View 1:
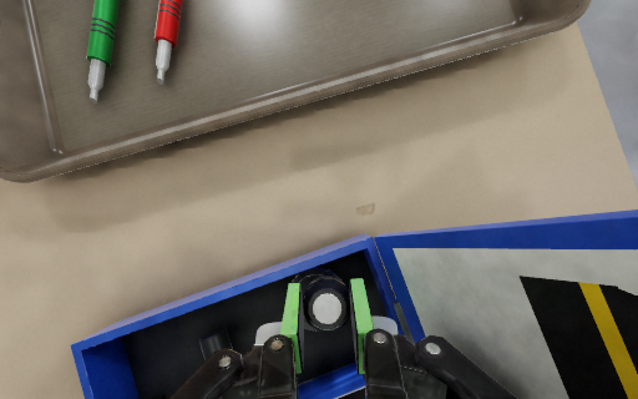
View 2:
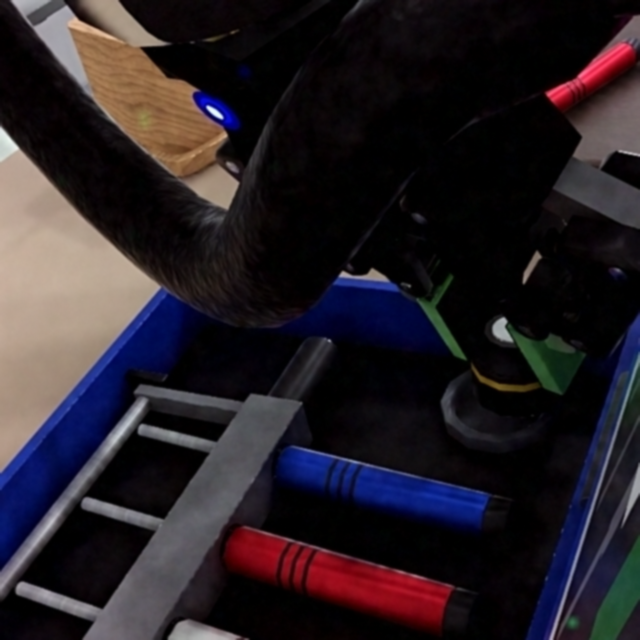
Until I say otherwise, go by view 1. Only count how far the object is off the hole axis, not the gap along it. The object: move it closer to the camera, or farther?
Farther

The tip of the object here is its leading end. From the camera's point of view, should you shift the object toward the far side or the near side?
The far side

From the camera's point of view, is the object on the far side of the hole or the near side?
The near side

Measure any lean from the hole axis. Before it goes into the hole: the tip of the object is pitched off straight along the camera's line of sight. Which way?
Away from the lens

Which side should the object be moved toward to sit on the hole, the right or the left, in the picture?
left

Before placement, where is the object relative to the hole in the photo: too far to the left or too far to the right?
It's too far to the right.
